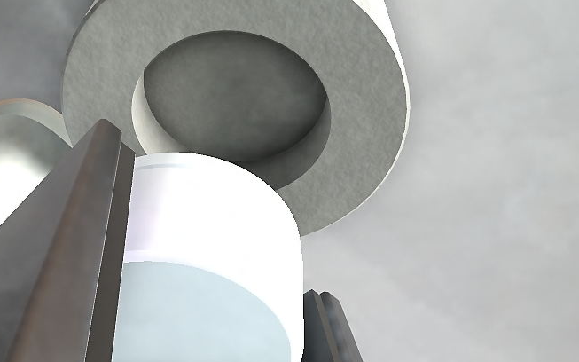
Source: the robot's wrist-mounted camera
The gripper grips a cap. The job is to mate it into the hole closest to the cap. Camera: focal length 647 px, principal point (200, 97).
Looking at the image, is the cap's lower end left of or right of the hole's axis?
left

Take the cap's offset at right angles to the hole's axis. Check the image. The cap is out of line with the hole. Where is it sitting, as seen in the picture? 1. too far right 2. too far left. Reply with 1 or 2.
2

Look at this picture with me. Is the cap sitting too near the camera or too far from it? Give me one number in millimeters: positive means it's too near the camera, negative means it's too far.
-6.3 mm

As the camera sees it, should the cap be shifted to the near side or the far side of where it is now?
the near side
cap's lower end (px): (185, 243)
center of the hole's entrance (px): (229, 120)
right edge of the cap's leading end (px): (298, 262)
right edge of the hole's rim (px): (328, 136)
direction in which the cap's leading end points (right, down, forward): [0.11, -0.52, 0.85]
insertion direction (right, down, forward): [0.11, -0.53, 0.84]
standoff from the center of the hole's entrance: 28.4 mm
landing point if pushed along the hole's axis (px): (204, 142)
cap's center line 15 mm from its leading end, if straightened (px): (171, 318)
